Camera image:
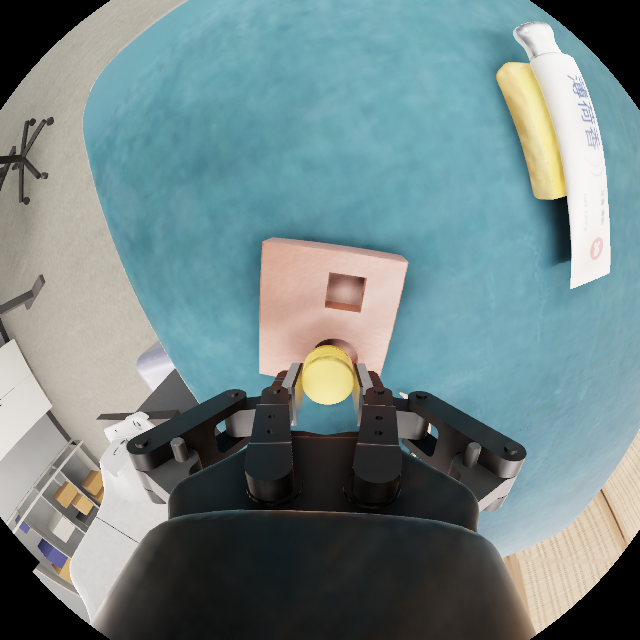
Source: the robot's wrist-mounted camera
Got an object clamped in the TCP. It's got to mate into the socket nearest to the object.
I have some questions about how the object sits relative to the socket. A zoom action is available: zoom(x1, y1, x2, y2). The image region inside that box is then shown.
zoom(280, 310, 380, 410)
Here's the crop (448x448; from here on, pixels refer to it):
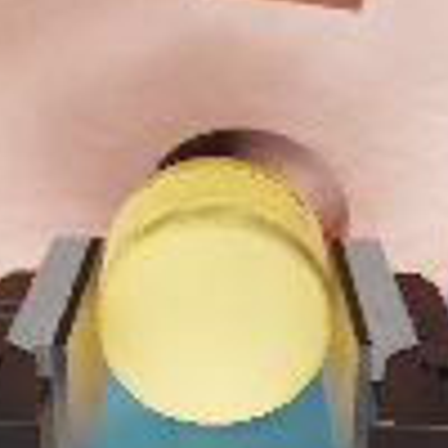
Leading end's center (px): [215, 262]
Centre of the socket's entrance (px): [243, 220]
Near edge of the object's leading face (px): [227, 158]
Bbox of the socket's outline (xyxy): [139, 128, 348, 304]
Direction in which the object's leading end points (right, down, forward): [0.04, -0.21, 0.98]
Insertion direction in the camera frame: [0.11, -0.41, 0.91]
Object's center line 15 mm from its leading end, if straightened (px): [206, 327]
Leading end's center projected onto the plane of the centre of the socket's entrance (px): [223, 207]
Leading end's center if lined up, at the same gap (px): [237, 275]

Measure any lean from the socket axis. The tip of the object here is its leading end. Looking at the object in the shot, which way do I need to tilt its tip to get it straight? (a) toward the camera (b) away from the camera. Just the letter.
a

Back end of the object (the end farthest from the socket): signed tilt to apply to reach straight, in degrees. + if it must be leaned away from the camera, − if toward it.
12°

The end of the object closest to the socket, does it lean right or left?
It leans left.

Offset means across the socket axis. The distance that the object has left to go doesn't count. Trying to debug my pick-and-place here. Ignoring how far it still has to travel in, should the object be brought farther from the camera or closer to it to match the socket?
Farther

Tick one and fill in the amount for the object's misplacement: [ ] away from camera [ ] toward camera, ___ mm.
Toward camera, 2 mm
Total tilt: 13°
